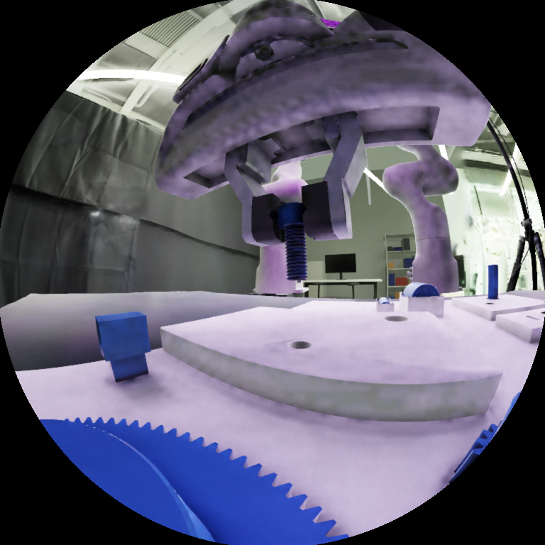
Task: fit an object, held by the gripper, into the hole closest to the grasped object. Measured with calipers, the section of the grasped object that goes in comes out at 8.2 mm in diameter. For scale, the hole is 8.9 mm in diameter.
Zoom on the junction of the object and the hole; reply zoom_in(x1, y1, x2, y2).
zoom_in(160, 180, 380, 400)
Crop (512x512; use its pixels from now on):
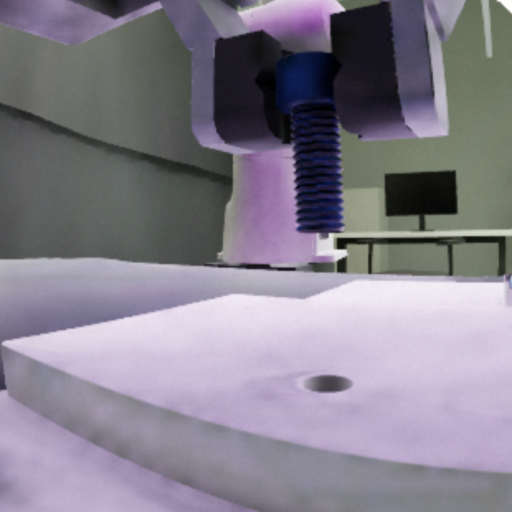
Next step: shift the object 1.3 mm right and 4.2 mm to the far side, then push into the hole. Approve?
Yes. It's already straight, so go ahead.
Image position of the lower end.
(320, 232)
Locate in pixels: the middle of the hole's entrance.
(327, 383)
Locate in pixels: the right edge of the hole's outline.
(352, 382)
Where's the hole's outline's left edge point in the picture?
(301, 382)
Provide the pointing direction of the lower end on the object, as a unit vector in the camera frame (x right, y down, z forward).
[0.01, 1.00, -0.01]
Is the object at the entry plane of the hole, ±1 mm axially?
no
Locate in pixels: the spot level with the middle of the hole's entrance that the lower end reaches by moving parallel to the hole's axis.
(319, 391)
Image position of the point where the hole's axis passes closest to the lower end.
(327, 232)
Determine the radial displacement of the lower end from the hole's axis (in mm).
4.4 mm
